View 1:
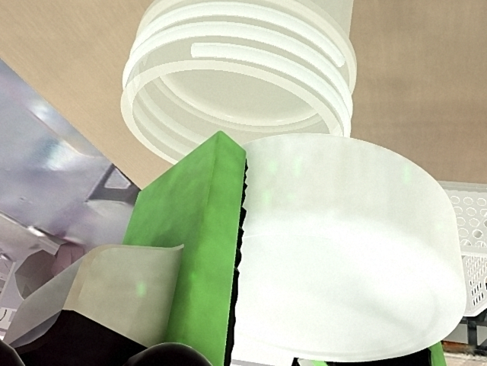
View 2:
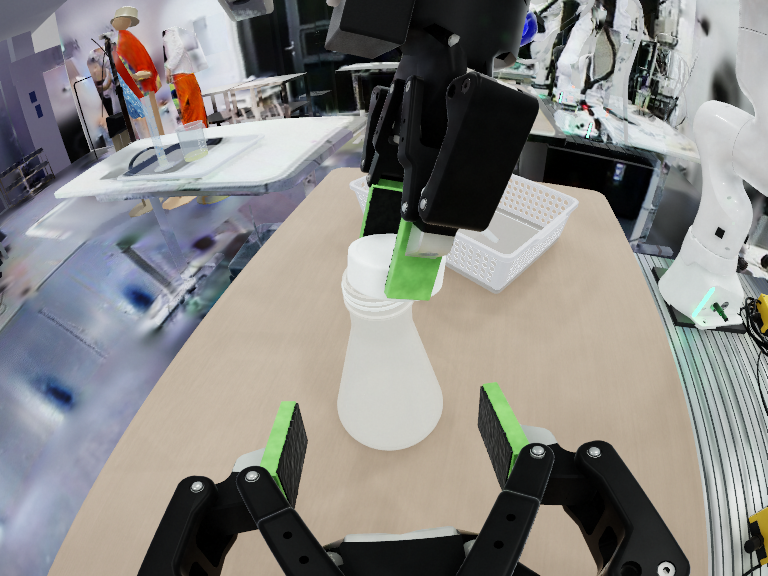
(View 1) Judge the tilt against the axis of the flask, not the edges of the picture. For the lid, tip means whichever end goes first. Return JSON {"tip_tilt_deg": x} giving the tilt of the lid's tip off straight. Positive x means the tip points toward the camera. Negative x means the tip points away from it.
{"tip_tilt_deg": -15}
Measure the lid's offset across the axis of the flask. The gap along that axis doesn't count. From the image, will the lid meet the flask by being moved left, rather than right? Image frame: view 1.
Yes
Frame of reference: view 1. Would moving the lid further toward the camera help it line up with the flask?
Yes
